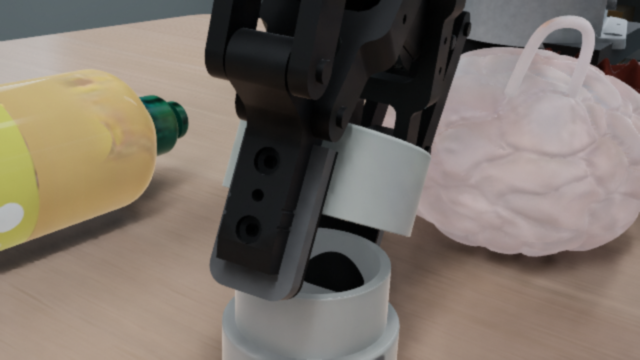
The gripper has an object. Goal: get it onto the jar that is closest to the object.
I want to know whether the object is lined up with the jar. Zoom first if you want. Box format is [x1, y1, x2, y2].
[180, 80, 460, 360]
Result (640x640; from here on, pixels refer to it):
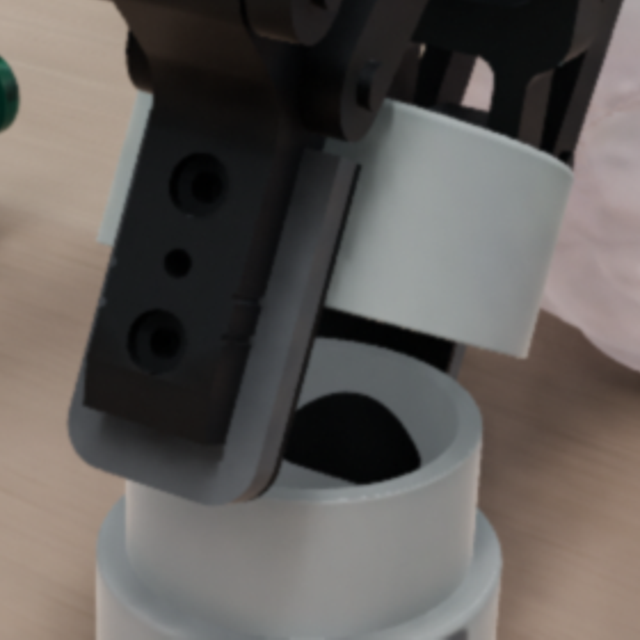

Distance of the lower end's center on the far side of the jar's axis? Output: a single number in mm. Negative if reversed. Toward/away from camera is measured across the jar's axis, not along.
+0.2

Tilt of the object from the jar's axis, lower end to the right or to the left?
Left

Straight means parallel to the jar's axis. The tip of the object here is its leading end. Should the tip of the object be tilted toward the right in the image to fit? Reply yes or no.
yes

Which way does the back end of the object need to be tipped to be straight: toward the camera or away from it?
The back end needs to be tipped toward the camera.

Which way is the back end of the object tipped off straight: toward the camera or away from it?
The back end is tipped away from the camera.

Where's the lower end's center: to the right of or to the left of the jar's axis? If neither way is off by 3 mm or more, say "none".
none

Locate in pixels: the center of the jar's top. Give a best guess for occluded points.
(304, 409)

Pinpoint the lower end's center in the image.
(310, 300)

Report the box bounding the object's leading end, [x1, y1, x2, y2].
[95, 242, 525, 359]

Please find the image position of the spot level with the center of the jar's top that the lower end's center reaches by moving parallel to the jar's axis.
(306, 409)
